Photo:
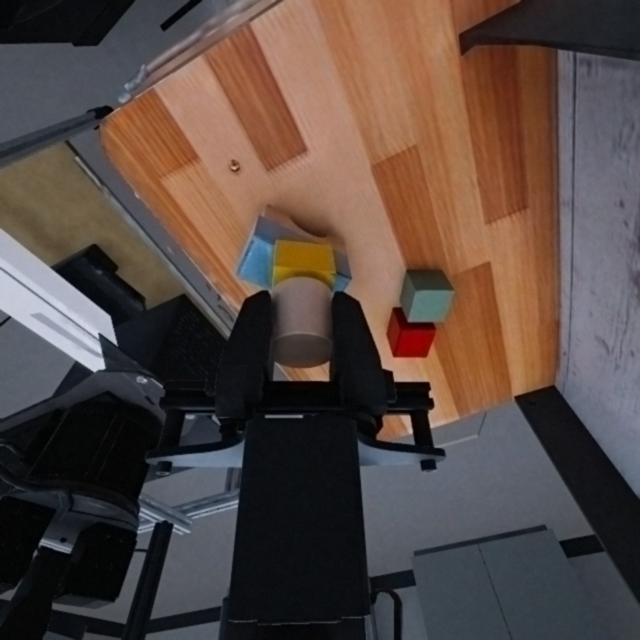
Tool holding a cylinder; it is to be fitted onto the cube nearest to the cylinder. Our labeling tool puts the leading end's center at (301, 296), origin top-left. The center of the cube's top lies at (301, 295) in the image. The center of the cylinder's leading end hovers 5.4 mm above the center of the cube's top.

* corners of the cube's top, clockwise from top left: (273, 267), (337, 273), (327, 320), (269, 315)
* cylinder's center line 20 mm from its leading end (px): (300, 332)
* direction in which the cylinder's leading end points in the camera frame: [-0.02, -0.81, 0.59]
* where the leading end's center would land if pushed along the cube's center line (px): (301, 290)
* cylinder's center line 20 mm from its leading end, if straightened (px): (301, 324)

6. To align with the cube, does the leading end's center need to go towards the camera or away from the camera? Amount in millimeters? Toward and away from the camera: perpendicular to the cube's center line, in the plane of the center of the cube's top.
3.2 mm away

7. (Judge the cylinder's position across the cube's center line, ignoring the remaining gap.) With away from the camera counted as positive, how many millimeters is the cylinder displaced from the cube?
-3.2 mm

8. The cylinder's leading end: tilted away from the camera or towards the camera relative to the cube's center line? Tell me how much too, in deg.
14 deg towards

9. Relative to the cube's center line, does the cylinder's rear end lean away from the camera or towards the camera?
away

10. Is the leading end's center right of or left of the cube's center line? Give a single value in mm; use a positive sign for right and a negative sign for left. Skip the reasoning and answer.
-0.3

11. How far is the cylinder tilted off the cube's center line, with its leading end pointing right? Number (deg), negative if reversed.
1
